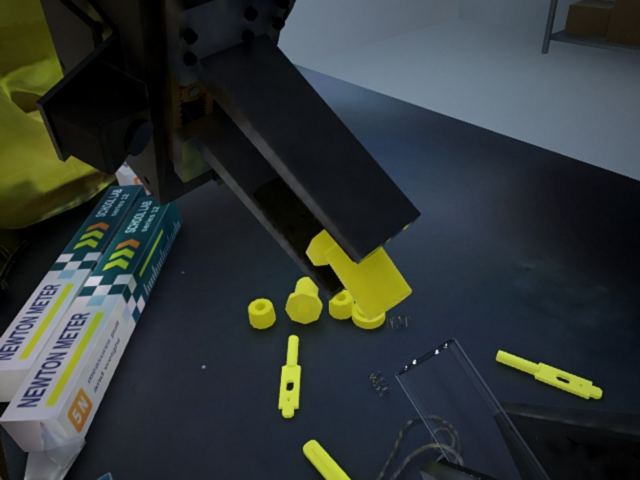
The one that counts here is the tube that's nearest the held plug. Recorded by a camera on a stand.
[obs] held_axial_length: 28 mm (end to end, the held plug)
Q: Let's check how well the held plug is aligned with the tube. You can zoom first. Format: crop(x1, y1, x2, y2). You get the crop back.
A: crop(310, 220, 470, 380)
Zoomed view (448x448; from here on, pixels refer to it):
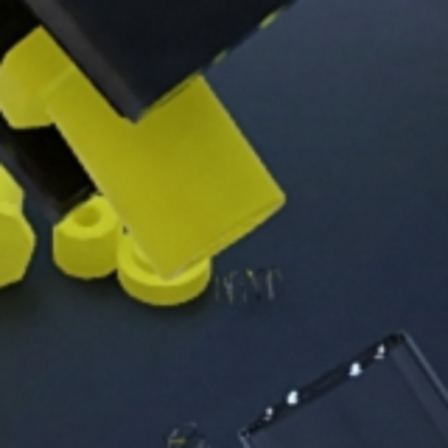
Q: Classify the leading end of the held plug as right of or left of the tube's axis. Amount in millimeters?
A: 0.5 mm left
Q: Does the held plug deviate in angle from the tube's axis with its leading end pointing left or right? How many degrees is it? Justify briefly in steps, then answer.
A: Leading end at (225, 242)
10 mm back along its center line: (172, 165)
If it were straight, that would be at (174, 164)
The difference has a component of 2.2 px left
At about 9.19 px/mm, that's 2.2 / 9.19 = 0.2 mm
Its tail end leans asin(0.2 / 10) = 1° that way, so its leading end points right
So: 1° right
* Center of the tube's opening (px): (320, 381)
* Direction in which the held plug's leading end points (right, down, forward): [0.54, 0.80, -0.26]
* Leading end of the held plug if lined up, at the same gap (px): (224, 232)
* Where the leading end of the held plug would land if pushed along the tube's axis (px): (313, 379)
